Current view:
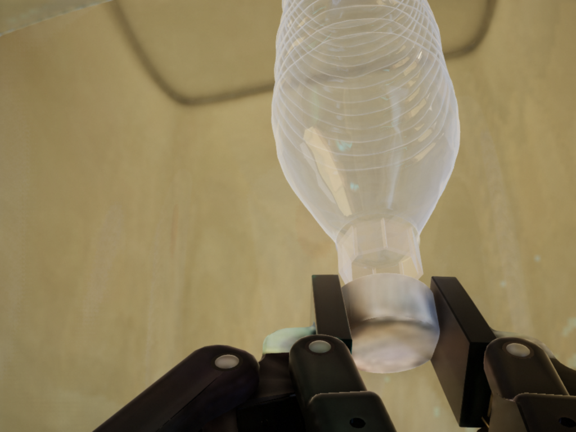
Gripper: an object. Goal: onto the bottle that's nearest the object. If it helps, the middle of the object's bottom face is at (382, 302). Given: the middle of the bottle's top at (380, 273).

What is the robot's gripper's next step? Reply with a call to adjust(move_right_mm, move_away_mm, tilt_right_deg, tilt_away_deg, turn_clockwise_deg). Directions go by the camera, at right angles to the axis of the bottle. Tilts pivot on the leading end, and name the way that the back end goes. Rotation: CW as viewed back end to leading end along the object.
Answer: adjust(0.4, -4.4, -1, 0, 0)
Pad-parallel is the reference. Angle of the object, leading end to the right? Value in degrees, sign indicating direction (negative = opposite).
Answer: 0
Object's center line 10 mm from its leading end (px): (385, 334)
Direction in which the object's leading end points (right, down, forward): [0.01, -0.73, 0.69]
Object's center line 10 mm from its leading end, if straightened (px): (385, 334)
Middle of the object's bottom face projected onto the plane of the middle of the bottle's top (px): (380, 283)
